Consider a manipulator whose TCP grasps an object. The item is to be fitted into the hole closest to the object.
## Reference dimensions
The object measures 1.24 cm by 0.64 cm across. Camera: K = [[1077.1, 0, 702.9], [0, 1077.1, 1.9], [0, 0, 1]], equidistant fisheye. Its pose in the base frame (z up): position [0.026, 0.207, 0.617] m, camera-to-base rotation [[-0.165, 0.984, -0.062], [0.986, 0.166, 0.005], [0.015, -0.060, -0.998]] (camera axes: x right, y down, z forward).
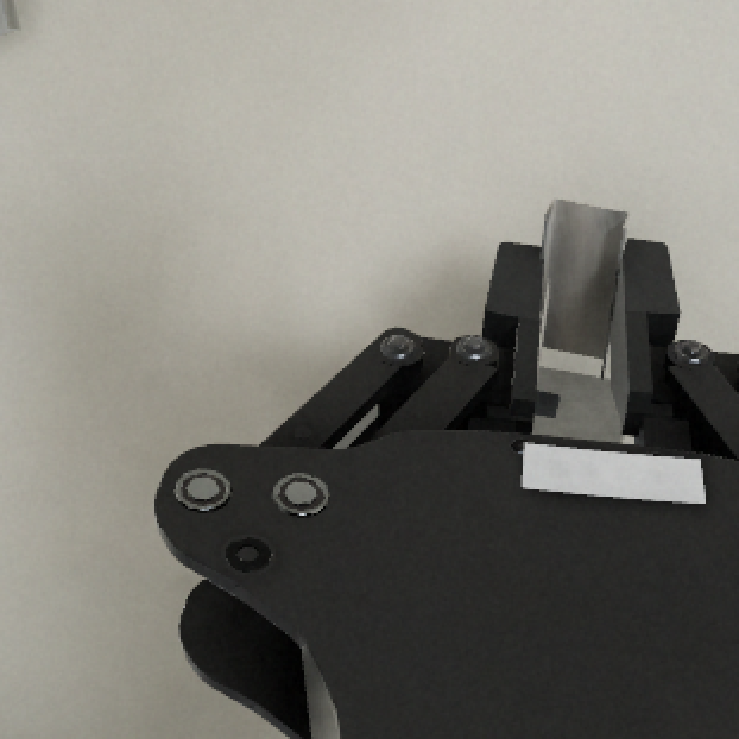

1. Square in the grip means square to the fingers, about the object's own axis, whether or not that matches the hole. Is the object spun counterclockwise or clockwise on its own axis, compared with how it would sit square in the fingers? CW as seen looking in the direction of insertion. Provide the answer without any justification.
clockwise

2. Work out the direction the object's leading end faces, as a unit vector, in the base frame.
[0.96, 0.00, -0.29]
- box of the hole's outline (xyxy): [476, 380, 561, 418]

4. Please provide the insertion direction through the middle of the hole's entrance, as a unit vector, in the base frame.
[0.96, 0.00, -0.28]
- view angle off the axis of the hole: 55°

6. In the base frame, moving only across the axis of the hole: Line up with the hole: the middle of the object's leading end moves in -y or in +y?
-y
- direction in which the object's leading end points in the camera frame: [-0.16, 0.96, 0.23]
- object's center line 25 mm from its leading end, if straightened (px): [587, 227]
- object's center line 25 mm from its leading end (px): [586, 228]

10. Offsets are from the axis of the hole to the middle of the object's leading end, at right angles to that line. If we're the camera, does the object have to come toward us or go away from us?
away from us

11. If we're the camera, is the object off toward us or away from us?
toward us

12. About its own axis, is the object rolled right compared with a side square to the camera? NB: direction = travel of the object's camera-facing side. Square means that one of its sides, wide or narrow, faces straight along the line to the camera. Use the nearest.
no
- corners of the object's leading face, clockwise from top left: [535, 344], [608, 359], [603, 379], [527, 364]
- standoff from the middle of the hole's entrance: 10 mm

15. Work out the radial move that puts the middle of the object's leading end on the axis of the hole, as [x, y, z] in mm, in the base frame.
[-0.1, -7.5, -0.4]

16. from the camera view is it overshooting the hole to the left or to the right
to the right
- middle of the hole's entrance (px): [519, 399]
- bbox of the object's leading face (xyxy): [527, 344, 608, 379]
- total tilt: 1°
